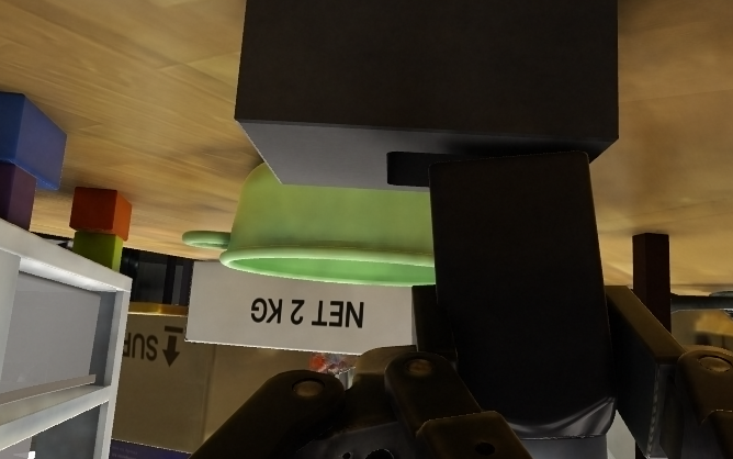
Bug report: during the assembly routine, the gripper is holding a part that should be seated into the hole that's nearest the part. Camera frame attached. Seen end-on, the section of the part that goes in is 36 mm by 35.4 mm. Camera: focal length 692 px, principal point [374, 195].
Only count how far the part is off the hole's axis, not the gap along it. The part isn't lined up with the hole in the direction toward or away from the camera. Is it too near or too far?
Too near
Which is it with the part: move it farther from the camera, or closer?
Move it farther from the camera, 14.3 mm.
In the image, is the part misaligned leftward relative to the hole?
No
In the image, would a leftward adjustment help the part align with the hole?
Yes
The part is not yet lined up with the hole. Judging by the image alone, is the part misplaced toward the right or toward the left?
Toward the right
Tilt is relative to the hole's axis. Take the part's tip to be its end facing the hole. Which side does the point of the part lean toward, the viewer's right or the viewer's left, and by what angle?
The viewer's left, 5°
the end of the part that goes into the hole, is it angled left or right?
left
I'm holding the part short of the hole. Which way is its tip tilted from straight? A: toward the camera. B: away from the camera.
B
